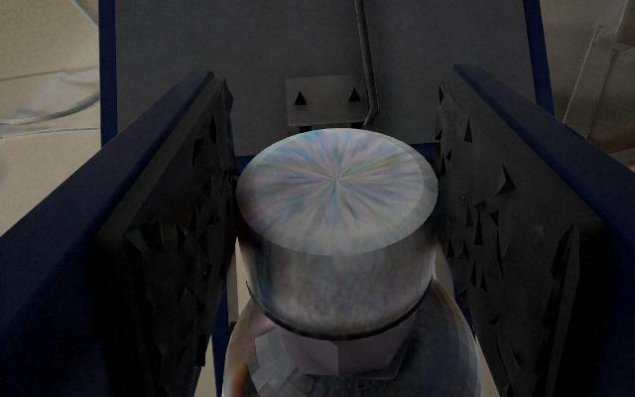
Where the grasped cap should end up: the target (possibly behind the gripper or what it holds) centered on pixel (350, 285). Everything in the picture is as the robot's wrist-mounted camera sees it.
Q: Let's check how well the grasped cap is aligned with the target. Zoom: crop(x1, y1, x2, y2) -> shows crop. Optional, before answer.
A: crop(150, 27, 520, 397)
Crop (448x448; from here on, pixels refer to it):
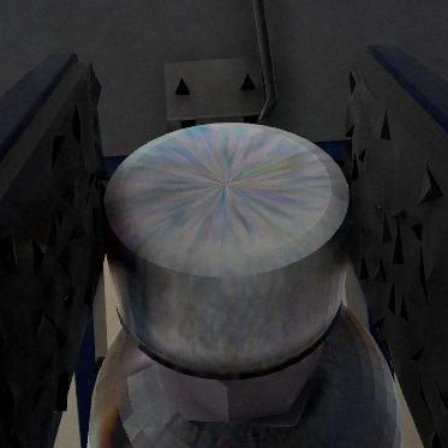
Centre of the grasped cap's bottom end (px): (228, 286)
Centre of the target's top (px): (242, 312)
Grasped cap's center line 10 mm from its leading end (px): (225, 234)
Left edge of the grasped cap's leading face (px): (116, 287)
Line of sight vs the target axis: 30°
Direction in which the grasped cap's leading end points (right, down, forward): [0.05, 0.76, 0.64]
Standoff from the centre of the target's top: 18.1 mm
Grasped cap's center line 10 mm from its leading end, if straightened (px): (226, 245)
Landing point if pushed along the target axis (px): (229, 345)
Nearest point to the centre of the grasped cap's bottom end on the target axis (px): (243, 251)
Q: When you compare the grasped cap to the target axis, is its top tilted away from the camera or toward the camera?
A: Away
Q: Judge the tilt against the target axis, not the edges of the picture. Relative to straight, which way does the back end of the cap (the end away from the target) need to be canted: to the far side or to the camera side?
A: Camera side
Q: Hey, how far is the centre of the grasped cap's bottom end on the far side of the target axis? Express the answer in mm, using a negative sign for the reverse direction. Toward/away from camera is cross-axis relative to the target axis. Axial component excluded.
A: -6.1
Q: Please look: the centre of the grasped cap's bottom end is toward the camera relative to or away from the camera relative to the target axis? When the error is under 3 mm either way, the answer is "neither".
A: Toward
